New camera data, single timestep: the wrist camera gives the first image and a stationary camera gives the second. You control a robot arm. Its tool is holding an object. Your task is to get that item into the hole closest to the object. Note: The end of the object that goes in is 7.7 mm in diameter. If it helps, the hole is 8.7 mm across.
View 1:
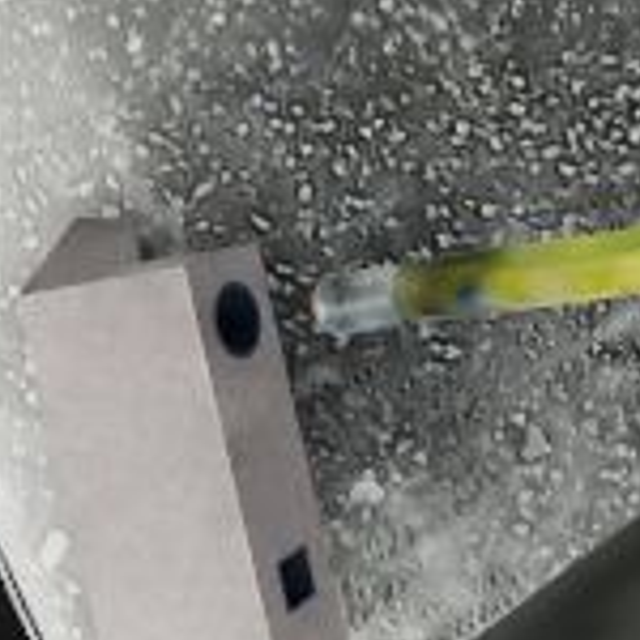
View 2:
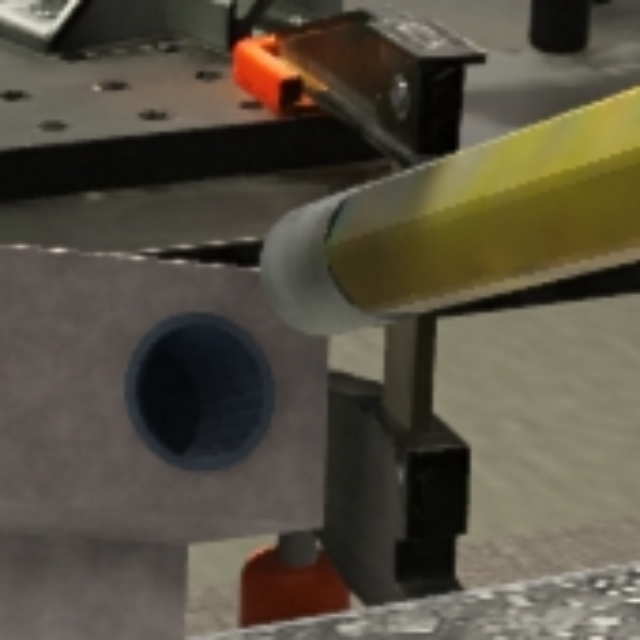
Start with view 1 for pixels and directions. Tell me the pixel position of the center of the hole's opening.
(238,320)
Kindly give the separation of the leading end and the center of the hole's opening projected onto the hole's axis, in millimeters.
16
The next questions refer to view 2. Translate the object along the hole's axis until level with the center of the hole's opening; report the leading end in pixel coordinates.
(208,306)
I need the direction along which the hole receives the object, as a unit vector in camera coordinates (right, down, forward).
[-0.26, 0.12, 0.96]
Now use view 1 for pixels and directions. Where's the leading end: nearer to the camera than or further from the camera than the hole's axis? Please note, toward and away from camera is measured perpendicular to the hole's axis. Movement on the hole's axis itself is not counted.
Nearer
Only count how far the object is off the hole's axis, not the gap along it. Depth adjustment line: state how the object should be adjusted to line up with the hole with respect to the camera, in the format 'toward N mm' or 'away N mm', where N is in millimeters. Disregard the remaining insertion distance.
away 6 mm
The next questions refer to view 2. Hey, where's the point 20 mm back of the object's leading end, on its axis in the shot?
(446,231)
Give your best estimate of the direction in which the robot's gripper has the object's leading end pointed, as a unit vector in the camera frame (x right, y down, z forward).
[-0.24, 0.10, 0.97]
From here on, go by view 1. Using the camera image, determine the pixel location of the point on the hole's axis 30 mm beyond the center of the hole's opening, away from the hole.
(446,284)
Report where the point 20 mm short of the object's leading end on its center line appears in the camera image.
(474,287)
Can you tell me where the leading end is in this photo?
(324,308)
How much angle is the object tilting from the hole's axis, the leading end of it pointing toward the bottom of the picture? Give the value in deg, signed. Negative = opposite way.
-1.4
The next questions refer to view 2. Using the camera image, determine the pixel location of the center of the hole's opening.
(200,391)
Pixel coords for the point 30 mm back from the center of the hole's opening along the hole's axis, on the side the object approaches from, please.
(398,340)
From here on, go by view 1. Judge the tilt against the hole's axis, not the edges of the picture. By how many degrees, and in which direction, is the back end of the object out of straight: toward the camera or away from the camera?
1.5°, away from the camera
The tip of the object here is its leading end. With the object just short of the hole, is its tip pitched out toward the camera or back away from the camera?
Out toward the camera
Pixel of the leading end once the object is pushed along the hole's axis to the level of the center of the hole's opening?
(212,327)
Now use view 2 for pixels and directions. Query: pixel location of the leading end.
(307,273)
